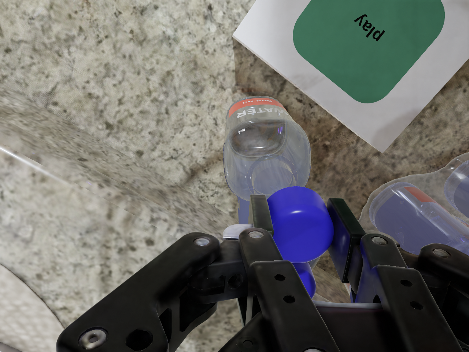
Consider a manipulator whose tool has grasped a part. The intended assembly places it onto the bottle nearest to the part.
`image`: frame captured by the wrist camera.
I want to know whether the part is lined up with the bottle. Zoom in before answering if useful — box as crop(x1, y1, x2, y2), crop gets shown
crop(220, 110, 380, 270)
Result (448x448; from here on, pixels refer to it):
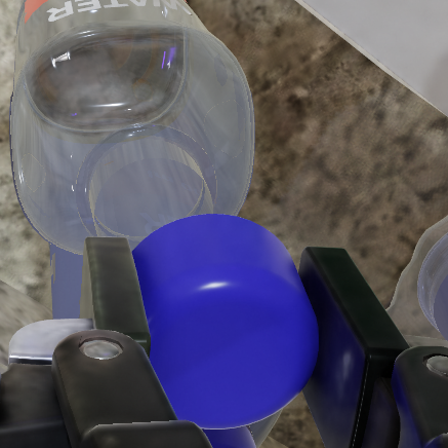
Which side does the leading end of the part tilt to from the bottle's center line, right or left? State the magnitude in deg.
3° right
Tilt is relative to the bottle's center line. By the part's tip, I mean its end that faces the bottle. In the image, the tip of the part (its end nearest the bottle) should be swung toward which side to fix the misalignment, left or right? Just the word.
left
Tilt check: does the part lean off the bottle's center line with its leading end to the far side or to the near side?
near side
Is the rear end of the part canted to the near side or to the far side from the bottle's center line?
far side
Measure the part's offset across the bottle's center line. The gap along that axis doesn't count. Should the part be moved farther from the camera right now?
Yes
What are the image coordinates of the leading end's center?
(206,292)
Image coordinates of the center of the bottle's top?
(153,215)
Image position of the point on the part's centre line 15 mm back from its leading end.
(219,344)
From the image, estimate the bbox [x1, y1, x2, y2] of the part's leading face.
[115, 212, 296, 365]
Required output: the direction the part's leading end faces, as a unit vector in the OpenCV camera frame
[0.01, -0.45, 0.89]
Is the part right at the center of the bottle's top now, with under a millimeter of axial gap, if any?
no
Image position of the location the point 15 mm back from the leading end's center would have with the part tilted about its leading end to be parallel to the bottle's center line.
(222,335)
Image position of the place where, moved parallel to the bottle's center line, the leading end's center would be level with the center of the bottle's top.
(173,203)
